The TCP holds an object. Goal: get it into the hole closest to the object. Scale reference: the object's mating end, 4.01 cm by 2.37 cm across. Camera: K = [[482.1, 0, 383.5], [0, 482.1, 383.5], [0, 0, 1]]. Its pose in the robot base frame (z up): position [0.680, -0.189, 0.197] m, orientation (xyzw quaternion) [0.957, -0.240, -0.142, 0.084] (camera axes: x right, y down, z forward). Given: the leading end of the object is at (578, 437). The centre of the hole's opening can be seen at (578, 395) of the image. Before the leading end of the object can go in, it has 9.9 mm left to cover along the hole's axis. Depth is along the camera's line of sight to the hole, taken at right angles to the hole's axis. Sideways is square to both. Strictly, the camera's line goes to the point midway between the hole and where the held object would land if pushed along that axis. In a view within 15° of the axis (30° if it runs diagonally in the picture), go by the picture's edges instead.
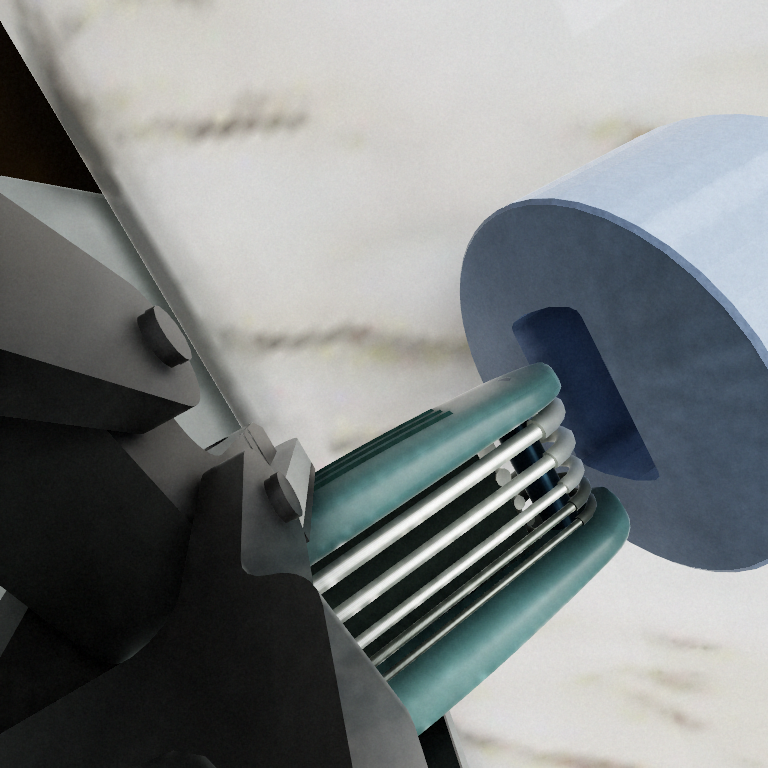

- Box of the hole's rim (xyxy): [506, 299, 666, 487]
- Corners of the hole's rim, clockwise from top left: (506, 319), (573, 299), (666, 487), (582, 468)
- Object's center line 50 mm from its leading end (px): (363, 588)
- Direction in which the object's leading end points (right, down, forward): [0.84, -0.50, 0.22]
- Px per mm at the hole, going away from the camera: 2.5
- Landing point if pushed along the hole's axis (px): (615, 412)
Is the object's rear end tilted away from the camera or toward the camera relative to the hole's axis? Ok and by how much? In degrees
0°
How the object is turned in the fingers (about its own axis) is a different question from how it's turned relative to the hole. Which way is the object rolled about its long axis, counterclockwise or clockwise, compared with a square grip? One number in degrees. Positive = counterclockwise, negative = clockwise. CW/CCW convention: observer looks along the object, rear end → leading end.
+1
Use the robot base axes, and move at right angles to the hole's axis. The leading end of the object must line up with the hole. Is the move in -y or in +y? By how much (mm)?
+y, 4 mm
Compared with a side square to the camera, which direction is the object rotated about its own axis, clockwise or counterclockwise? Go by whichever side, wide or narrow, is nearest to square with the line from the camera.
Clockwise
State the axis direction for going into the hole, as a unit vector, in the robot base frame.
[0.85, 0.00, -0.52]
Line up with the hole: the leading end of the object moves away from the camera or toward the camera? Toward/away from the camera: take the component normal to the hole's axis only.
Away
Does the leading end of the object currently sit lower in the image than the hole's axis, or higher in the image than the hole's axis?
Lower
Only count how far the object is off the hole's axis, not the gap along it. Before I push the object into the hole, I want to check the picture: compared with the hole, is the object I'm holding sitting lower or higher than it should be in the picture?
lower
